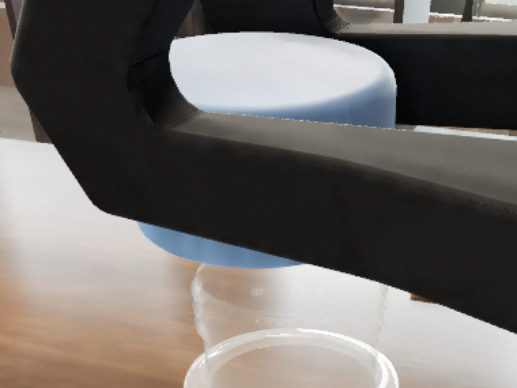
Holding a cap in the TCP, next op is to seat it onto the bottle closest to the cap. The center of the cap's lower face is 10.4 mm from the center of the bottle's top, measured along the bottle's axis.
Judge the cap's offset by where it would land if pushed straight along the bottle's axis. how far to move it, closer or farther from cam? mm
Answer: farther, 3.0 mm
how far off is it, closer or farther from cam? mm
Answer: closer, 3.0 mm
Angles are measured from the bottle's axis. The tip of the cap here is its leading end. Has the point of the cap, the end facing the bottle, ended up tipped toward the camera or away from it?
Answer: Away from it
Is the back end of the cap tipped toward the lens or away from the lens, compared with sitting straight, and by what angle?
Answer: Toward the lens, 9°
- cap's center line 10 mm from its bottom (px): [258, 120]
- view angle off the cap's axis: 65 degrees
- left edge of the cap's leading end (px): [137, 209]
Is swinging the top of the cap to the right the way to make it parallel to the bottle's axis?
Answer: yes
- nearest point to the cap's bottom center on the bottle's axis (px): [292, 199]
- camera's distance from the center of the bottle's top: 8.7 cm
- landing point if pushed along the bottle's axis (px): [268, 285]
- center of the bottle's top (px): [292, 276]
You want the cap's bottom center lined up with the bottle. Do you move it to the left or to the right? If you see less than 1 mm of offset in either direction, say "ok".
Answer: right
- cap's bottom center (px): [266, 206]
